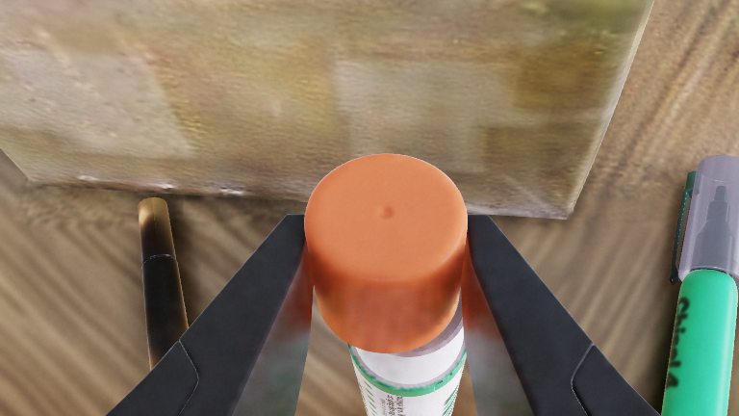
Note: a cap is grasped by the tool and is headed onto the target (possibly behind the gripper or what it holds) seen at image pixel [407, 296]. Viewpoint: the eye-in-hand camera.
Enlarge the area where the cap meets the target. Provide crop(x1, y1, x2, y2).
crop(270, 106, 580, 416)
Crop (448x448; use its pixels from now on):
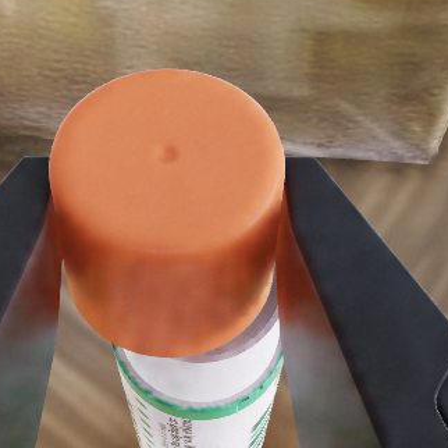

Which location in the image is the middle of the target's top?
(198, 274)

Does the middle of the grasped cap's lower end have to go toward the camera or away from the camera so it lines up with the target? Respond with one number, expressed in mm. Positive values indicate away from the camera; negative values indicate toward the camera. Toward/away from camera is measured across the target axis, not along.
-0.6

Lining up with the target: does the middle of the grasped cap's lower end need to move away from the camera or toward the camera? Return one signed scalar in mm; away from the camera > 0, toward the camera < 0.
-0.6

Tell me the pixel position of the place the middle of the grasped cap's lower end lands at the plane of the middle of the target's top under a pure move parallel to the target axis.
(170, 271)

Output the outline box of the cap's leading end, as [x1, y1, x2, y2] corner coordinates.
[66, 179, 272, 358]

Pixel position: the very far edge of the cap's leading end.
(165, 178)

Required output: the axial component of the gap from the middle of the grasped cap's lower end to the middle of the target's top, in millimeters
3.0 mm

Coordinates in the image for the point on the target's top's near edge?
(203, 364)

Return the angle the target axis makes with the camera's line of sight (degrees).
21 degrees

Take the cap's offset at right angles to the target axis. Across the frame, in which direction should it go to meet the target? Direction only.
right

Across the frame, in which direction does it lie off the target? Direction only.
left

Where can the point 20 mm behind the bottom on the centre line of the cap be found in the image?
(166, 170)

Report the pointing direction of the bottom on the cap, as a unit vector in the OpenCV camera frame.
[0.03, 0.60, 0.80]

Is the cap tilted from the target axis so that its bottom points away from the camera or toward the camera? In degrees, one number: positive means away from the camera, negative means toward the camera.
-9

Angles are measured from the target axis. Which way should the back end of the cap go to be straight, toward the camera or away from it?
Toward the camera, by 9°.

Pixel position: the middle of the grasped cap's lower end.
(169, 263)
